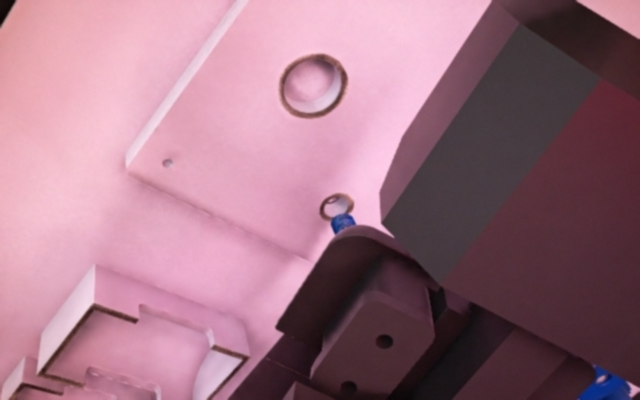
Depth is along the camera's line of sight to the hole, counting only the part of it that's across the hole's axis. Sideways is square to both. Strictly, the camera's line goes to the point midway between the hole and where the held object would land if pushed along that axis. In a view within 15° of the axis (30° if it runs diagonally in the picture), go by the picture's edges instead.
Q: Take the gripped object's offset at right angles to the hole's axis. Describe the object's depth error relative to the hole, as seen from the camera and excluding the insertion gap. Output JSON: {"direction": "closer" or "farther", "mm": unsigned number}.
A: {"direction": "closer", "mm": 3.7}
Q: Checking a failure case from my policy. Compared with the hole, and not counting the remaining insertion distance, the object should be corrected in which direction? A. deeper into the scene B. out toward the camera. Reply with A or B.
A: A
